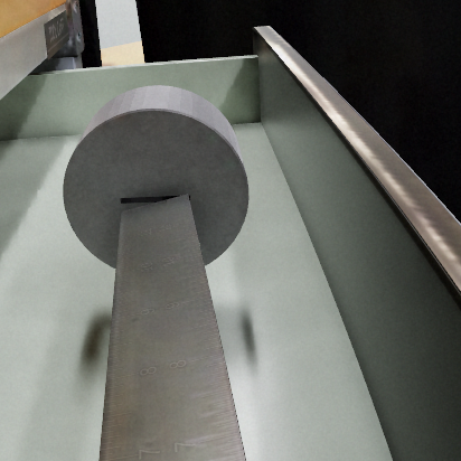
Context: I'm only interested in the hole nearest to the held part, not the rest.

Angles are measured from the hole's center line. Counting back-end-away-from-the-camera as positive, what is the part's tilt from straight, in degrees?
-5 degrees
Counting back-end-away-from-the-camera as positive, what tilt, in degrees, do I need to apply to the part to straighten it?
5 degrees
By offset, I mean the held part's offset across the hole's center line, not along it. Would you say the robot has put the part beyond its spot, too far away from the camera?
No
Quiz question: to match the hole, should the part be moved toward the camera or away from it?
Away from it
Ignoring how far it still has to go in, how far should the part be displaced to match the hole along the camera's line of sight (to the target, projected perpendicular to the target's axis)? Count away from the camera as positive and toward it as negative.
+2.1 mm
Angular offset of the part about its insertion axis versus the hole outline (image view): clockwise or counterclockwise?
counterclockwise
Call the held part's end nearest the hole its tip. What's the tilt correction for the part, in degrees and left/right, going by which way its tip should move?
4° right
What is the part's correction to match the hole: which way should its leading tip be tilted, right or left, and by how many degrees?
Right, 4 degrees
